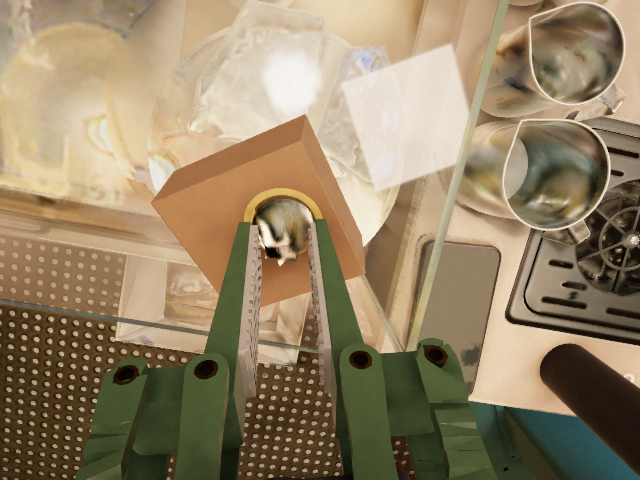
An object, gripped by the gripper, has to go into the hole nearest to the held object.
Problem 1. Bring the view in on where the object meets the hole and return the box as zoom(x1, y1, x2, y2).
zoom(240, 160, 360, 280)
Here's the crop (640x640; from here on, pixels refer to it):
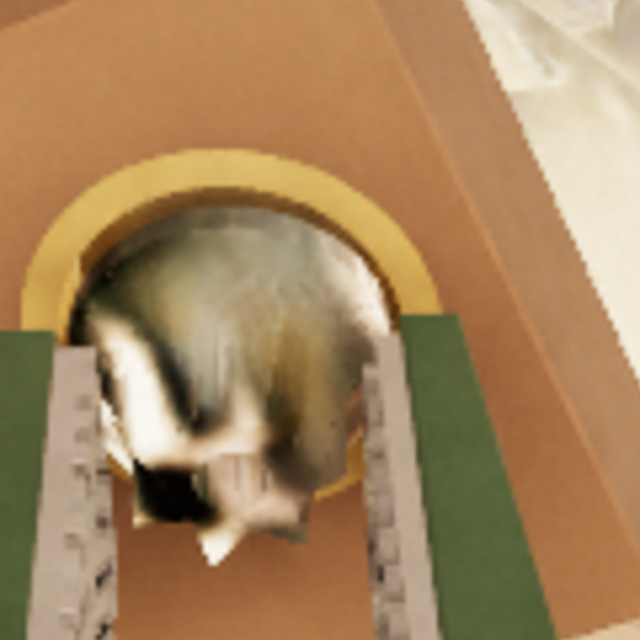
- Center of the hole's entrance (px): (232, 339)
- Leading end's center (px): (229, 342)
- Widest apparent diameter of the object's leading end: 324 px
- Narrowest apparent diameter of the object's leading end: 259 px
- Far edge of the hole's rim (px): (206, 476)
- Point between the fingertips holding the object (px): (236, 467)
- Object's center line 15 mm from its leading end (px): (232, 456)
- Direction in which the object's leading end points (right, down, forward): [-0.08, -0.62, 0.78]
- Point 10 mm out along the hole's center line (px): (220, 404)
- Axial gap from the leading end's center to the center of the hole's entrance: 3.2 mm
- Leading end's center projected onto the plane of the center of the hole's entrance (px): (233, 322)
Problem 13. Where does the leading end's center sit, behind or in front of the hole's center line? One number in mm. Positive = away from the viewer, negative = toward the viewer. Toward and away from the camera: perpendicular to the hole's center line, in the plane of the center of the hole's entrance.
-1.7
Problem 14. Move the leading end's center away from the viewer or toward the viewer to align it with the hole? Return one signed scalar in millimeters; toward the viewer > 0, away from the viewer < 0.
-1.7
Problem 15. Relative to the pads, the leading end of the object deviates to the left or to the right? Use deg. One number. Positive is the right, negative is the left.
0
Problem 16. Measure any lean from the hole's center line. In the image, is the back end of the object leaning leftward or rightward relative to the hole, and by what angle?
Rightward, 7°
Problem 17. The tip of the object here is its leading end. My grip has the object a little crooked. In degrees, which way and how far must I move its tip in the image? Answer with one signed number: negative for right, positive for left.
-7°
